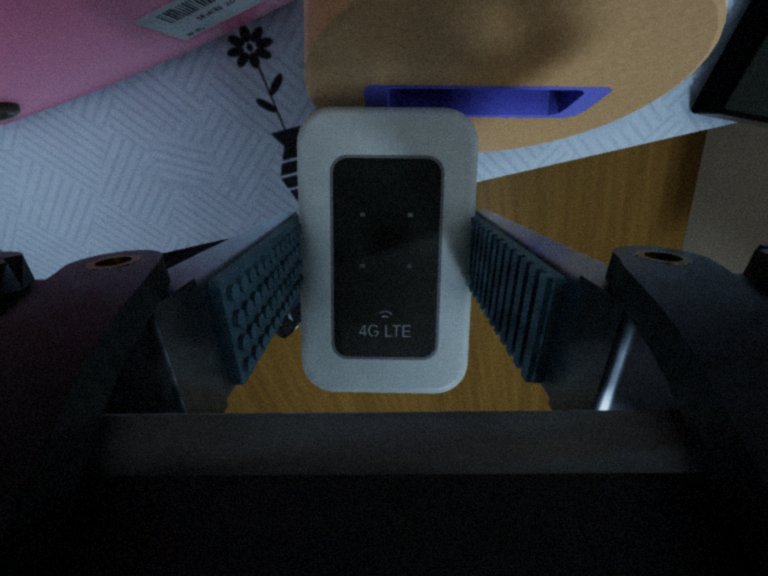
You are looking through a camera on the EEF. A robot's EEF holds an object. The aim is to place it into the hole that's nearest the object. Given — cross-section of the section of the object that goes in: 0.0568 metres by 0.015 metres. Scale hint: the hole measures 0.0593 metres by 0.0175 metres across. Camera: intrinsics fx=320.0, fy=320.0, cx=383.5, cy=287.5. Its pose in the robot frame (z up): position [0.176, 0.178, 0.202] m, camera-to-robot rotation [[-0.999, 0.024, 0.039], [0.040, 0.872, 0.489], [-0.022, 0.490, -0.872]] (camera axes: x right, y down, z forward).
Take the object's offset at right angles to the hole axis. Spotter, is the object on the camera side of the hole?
Yes

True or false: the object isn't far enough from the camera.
True

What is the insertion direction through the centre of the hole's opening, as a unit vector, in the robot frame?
[-0.05, -0.92, -0.39]

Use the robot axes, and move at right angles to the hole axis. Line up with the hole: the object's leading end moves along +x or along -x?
-x

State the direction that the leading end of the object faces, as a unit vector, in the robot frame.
[-0.04, -0.93, -0.37]

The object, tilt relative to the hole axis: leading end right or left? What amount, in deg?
0 degrees

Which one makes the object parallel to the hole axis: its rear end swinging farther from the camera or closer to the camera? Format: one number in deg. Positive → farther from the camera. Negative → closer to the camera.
-1

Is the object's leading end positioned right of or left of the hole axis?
left

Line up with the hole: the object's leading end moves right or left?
right

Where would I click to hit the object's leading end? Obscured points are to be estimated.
(387, 113)

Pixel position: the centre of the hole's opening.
(478, 103)

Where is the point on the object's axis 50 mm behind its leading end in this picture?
(385, 268)

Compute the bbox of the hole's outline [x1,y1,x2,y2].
[386, 88, 582, 115]

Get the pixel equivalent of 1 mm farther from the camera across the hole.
1.5

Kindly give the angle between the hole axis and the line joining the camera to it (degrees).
67 degrees

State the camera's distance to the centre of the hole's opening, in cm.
12.3 cm

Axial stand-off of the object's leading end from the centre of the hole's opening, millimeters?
3.8 mm

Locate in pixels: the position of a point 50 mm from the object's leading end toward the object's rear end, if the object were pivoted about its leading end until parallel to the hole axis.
(385, 268)

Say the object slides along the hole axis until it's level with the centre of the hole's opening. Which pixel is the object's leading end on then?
(388, 101)

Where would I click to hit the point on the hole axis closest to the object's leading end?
(478, 115)
